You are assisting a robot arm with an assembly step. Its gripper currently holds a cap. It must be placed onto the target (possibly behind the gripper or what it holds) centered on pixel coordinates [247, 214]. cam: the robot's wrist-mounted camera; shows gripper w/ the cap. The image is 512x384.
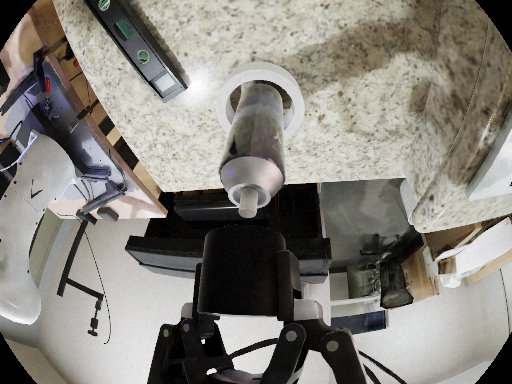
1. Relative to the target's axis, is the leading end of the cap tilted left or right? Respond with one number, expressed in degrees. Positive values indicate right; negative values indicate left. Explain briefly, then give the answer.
Leading end at (245, 242)
30 mm back along its center line: (243, 288)
If it were straight, that would be at (240, 288)
The difference has a component of 3.4 px right
At about 1.71 px/mm, that's 3.4 / 1.71 = 2.0 mm
Its tail end leans asin(2.0 / 30) = 4° that way, so its leading end points left
=> -4
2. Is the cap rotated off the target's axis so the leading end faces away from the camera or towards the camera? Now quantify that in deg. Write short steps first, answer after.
If it were straight, the cap would be seen about 67° from end-on
It's seen about 68° from end-on
Its tail end leans 68 - 67 = 1° away from the camera, so its leading end points towards the camera
=> 1° towards
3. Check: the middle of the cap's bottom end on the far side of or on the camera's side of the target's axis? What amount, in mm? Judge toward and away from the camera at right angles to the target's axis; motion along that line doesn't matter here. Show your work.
Leading end at (245, 242), target at (247, 214)
Gap along the axis ≈ 17.7 mm
Pushed straight on, it lands at (247, 219)
Its miss has a component of 4.8 px away from the camera
Scale that way ≈ 0.75 px/mm
Offset = 4.8 / 0.75 = 6.4 mm
=> 6.4 mm to the far side
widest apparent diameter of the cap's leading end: 80 px
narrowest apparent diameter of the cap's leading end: 31 px
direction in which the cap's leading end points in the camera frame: [0.01, -0.80, 0.60]
